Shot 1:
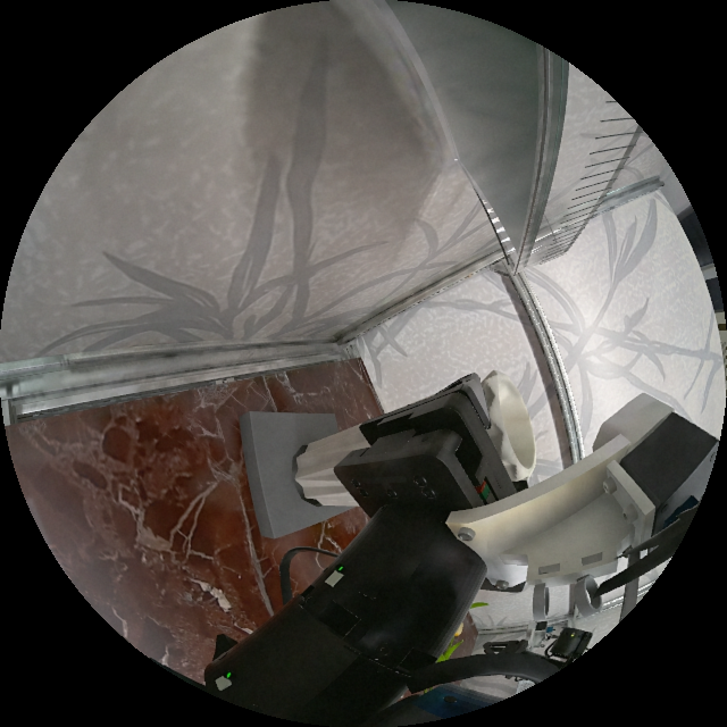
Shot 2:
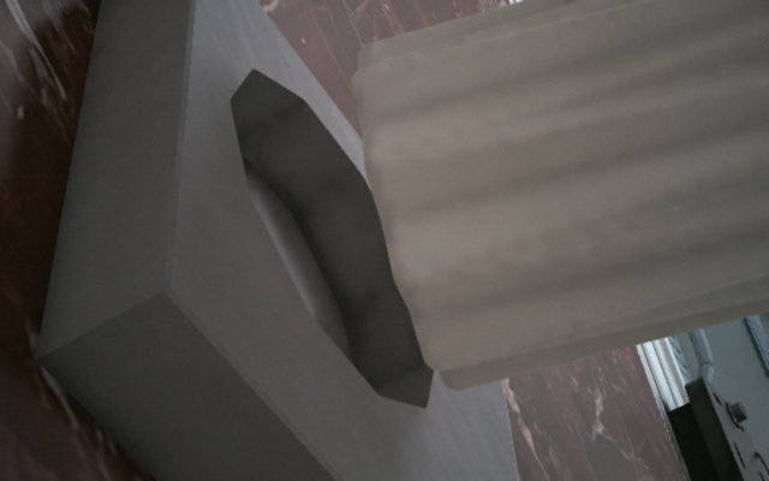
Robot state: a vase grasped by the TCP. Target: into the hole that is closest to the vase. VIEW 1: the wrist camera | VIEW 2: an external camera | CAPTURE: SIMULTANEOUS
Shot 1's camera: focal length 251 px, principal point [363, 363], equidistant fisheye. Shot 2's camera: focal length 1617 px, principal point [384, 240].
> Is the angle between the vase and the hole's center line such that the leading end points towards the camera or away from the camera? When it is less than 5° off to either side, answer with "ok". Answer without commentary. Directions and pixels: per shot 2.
Towards
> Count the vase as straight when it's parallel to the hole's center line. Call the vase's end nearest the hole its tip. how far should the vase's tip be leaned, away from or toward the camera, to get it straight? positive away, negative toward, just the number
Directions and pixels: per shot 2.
+8°
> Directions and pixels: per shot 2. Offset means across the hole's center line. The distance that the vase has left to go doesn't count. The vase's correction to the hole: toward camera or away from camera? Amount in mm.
Toward camera, 1.7 mm.
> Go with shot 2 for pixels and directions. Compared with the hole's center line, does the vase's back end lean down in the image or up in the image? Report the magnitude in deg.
Down, 13°
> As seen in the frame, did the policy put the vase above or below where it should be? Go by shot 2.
Below
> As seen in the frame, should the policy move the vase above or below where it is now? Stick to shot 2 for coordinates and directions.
Above
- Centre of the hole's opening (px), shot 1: [318, 473]
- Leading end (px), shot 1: [323, 472]
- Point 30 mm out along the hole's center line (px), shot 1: [334, 471]
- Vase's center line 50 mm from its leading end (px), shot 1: [345, 469]
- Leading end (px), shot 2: [400, 220]
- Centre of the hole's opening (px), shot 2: [339, 237]
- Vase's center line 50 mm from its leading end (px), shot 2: [610, 164]
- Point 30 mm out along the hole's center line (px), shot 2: [450, 178]
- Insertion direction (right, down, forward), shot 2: [-0.85, 0.45, 0.27]
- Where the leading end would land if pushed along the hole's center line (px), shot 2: [347, 248]
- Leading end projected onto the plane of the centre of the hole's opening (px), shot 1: [316, 474]
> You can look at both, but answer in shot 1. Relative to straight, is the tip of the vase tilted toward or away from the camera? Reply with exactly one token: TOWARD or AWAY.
AWAY
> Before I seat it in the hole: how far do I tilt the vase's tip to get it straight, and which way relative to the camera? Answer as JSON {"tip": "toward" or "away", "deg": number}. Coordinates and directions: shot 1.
{"tip": "toward", "deg": 15}
